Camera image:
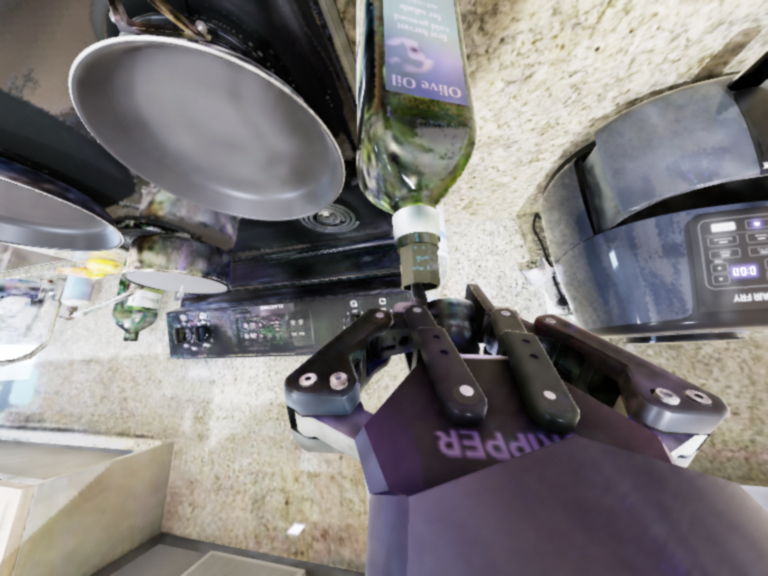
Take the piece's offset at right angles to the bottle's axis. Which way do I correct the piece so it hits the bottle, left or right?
left
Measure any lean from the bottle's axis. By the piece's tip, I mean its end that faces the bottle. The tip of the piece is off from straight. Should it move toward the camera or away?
toward
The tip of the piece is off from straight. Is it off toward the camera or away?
away
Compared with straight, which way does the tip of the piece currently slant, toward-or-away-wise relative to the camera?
Away from the camera
